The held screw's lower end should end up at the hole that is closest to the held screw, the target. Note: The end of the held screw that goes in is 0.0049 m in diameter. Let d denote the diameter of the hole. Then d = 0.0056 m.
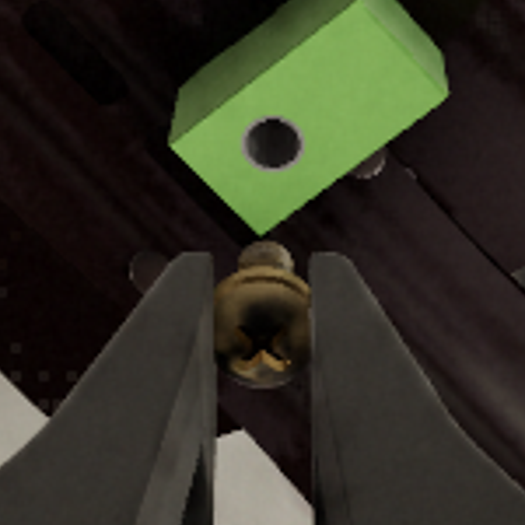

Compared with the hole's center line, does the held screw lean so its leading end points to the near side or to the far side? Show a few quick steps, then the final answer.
Leading end at (265, 262)
10 mm back along its center line: (262, 327)
If it were straight, that would be at (260, 335)
The difference has a component of 7.7 px to the near side
At about 9.92 px/mm, that's 7.7 / 9.92 = 0.8 mm
Its back end leans asin(0.8 / 10) = 5° that way, so its leading end points to the far side
Answer: Far side
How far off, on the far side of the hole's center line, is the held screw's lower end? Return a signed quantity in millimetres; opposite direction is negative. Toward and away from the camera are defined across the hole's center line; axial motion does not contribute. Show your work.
Leading end at (265, 262), hole at (272, 144)
Gap along the axis ≈ 17.5 mm
Pushed straight in, it lands at (272, 158)
Its miss has a component of 14.1 px to the far side
Scale that way ≈ 8.45 px/mm
Offset = 14.1 / 8.45 = 1.7 mm
Answer: 1.7
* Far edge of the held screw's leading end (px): (264, 286)
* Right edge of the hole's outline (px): (300, 145)
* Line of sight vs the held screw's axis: 31 degrees
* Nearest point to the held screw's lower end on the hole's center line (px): (266, 246)
